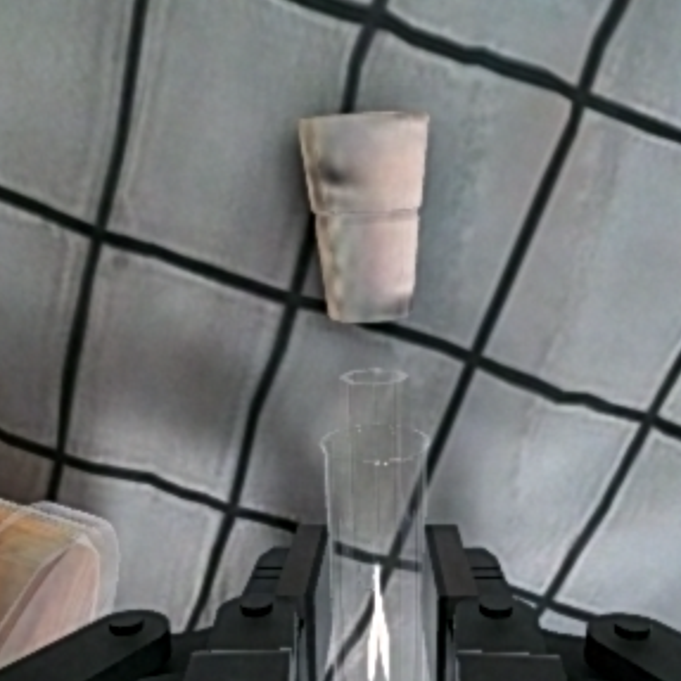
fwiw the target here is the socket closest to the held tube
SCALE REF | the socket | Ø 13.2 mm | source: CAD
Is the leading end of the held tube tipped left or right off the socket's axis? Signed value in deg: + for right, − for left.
1

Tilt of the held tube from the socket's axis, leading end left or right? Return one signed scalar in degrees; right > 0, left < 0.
1

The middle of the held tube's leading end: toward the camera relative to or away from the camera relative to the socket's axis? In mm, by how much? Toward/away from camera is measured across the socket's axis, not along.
Unclear from this view: somewhere between 7 mm toward and 3 mm away. A closer look or another angle would help.

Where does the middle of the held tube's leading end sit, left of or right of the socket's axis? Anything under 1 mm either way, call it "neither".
neither

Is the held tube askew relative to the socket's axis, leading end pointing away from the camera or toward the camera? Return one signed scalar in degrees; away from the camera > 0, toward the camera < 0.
1

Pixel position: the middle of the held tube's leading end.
[373, 376]

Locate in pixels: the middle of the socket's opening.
[370, 315]

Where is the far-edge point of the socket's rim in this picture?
[370, 308]

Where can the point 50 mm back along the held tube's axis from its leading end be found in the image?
[378, 612]

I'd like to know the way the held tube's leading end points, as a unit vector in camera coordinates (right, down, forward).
[-0.03, -0.93, -0.36]

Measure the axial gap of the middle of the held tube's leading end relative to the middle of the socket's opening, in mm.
11 mm

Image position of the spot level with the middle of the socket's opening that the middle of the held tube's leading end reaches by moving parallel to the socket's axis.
[371, 314]

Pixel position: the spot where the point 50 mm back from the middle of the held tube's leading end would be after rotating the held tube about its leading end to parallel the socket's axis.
[382, 609]
